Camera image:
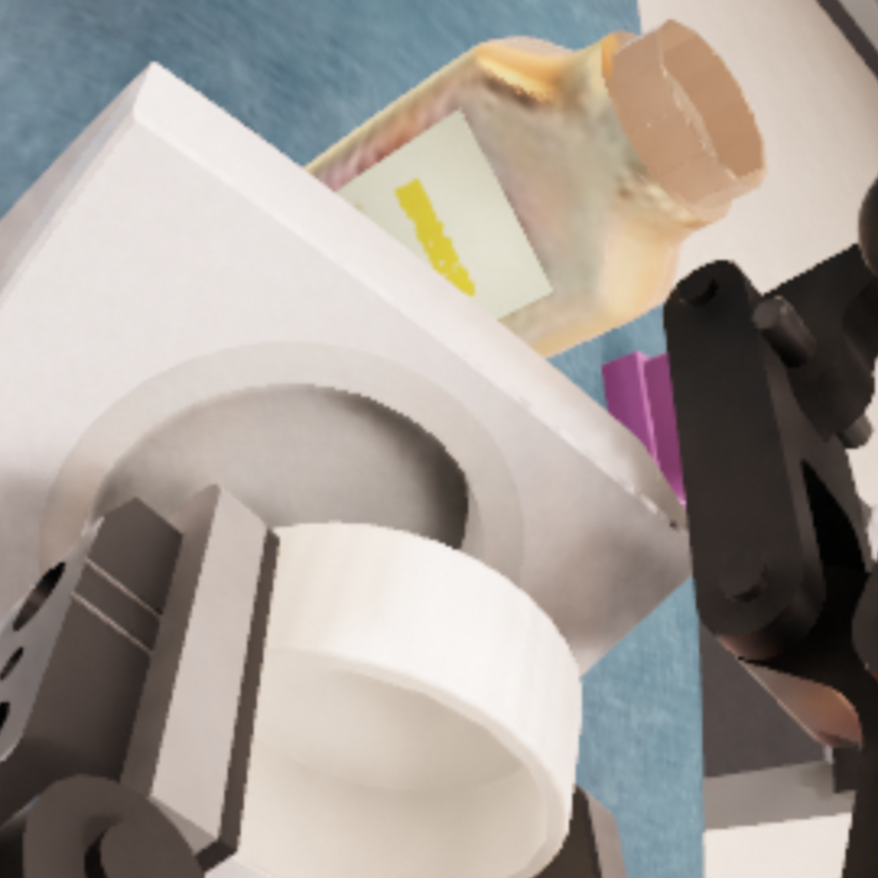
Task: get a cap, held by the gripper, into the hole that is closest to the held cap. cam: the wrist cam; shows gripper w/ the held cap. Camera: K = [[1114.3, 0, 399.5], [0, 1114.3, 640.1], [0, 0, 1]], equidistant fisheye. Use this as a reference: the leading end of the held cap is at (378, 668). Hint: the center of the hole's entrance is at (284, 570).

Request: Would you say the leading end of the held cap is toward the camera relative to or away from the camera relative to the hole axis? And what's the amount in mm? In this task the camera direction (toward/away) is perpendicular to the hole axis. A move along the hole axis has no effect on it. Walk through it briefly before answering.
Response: Leading end at (378, 668), hole at (284, 570)
Gap along the axis ≈ 16.7 mm
Pushed straight in, it lands at (359, 571)
Its miss has a component of 11.8 px away from the camera
Scale that way ≈ 7.46 px/mm
Offset = 11.8 / 7.46 = 1.6 mm
Answer: 1.6 mm away
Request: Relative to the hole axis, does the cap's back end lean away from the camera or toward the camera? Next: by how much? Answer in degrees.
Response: 9 deg away
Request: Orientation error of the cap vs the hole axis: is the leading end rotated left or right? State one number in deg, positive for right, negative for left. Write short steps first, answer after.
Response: Leading end at (378, 668)
10 mm back along its center line: (355, 749)
If it were straight, that would be at (392, 738)
The difference has a component of 37.4 px left
At about 10.85 px/mm, that's 37.4 / 10.85 = 3.4 mm
Its back end leans asin(3.4 / 10) = 20° that way, so its leading end points right
Answer: 20
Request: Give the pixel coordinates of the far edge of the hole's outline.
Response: (310, 719)
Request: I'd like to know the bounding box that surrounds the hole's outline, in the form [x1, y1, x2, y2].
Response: [81, 384, 484, 720]
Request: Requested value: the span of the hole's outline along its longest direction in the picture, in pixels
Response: 404
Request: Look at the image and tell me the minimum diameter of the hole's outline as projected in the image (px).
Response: 335
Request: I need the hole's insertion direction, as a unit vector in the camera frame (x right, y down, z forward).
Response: [-0.14, -0.62, 0.77]
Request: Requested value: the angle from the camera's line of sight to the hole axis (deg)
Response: 35
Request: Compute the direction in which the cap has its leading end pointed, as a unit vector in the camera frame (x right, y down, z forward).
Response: [0.20, -0.74, 0.64]
